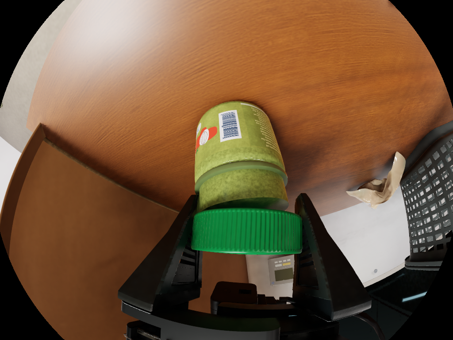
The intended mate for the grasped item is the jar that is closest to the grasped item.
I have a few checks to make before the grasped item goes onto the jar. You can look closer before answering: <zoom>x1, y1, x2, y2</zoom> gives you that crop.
<zoom>160, 160, 330, 330</zoom>
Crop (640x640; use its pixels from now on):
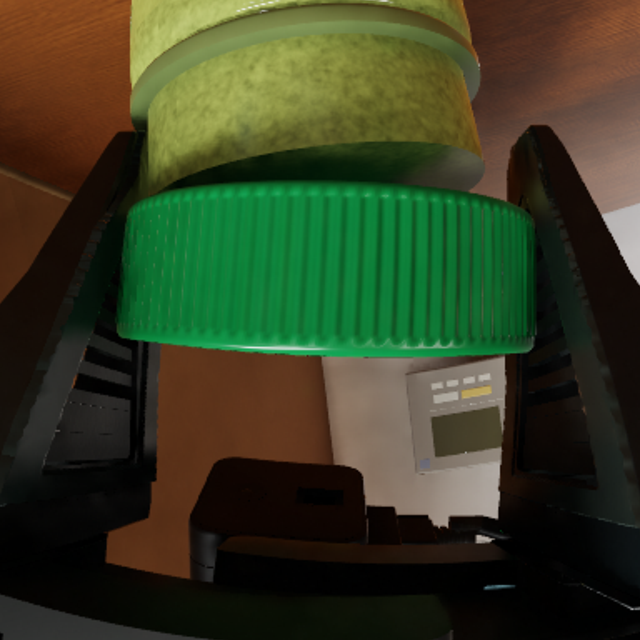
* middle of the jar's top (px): (318, 204)
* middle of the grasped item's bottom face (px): (330, 236)
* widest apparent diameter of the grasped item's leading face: 405 px
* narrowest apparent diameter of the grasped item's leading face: 86 px
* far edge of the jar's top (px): (323, 238)
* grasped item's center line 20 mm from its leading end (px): (324, 355)
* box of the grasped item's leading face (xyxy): [128, 179, 532, 266]
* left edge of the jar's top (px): (152, 221)
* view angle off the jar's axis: 75°
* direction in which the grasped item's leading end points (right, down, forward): [0.08, -0.87, 0.49]
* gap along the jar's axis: 0.0070 m
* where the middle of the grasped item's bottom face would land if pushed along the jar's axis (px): (325, 197)
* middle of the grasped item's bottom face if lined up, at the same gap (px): (322, 242)
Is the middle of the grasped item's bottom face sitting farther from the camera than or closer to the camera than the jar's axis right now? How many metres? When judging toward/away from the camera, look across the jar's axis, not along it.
closer, 0.0042 m
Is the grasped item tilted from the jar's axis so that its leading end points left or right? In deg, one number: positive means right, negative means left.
9
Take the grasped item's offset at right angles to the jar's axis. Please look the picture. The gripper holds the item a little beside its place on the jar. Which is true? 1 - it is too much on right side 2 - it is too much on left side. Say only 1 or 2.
1
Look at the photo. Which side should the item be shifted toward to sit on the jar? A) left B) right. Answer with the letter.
A
